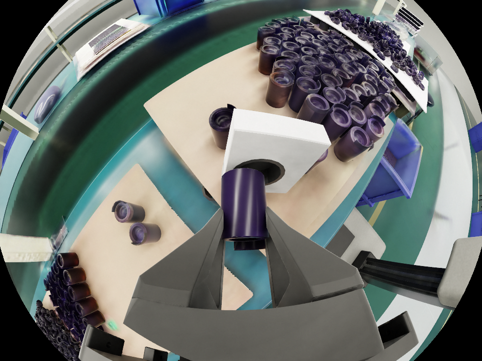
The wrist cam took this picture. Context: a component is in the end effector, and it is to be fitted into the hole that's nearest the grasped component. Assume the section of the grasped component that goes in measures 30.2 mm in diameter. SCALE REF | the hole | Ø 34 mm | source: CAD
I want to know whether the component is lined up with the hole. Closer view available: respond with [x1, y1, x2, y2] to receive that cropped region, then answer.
[170, 120, 320, 270]
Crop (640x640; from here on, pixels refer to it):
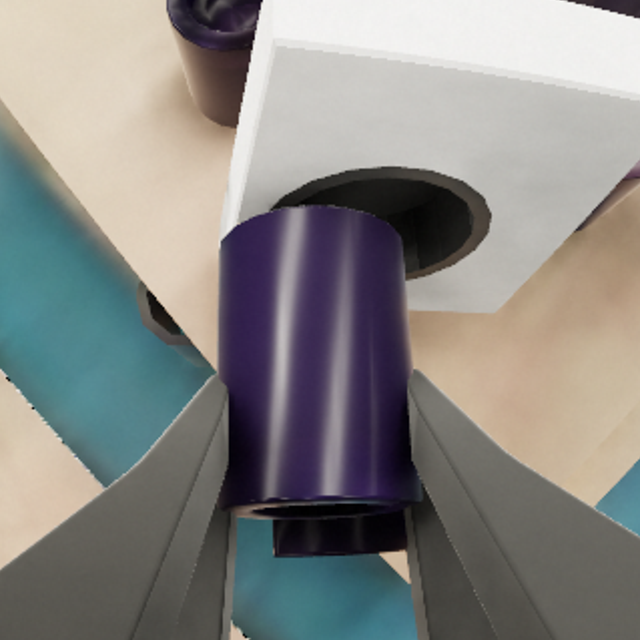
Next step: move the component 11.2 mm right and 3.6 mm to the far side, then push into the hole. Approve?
No. Tilt the component's rear end 3 degrees to the near side, pivoting on its leading end. Then make that move, and slide it straight in.
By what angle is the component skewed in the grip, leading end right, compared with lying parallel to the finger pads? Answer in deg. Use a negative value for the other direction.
0
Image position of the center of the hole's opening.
(376, 234)
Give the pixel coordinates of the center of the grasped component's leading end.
(310, 247)
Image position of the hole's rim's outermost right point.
(473, 227)
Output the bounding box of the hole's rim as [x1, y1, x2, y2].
[276, 177, 473, 279]
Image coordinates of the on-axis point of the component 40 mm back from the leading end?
(319, 490)
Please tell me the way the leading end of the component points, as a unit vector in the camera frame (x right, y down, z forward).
[-0.03, -0.91, 0.42]
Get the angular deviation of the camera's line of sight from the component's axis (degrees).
64 degrees
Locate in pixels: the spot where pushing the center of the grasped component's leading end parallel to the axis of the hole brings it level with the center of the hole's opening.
(309, 227)
